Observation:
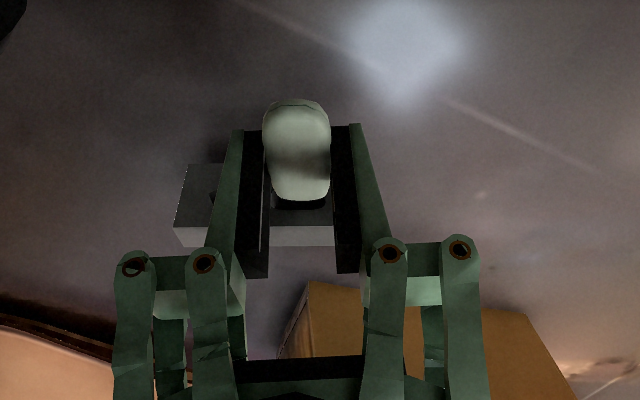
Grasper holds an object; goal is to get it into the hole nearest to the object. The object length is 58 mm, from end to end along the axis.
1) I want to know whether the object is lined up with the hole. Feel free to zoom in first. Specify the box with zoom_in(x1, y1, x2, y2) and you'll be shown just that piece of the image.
zoom_in(190, 80, 420, 310)
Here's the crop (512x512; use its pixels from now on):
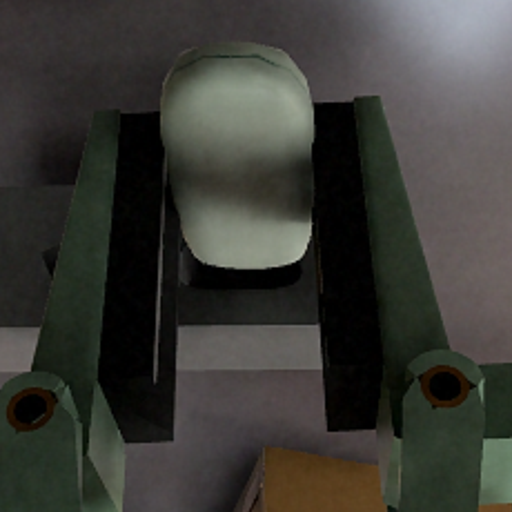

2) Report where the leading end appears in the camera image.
(251,260)

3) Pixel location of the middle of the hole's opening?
(240,263)

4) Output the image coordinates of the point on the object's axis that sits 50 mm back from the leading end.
(234,93)

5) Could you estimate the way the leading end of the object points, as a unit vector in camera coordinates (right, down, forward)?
[0.01, 0.51, 0.86]

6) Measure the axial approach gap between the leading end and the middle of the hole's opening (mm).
7 mm

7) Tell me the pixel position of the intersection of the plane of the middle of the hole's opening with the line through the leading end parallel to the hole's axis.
(253,278)

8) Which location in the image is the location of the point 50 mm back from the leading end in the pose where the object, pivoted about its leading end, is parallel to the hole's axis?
(230,76)

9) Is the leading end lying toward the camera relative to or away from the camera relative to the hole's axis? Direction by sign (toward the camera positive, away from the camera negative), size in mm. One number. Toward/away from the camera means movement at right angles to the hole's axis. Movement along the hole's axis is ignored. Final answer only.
4

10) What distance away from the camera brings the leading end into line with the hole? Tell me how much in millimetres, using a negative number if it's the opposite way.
4

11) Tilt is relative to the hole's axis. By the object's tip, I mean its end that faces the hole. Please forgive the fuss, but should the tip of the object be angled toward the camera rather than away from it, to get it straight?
Yes

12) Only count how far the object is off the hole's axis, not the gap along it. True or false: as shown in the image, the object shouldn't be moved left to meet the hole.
False

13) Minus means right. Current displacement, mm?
-2 mm

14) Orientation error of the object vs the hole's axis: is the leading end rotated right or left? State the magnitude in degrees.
0°

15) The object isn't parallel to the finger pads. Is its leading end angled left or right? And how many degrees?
0°

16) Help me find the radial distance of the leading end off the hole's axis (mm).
5 mm
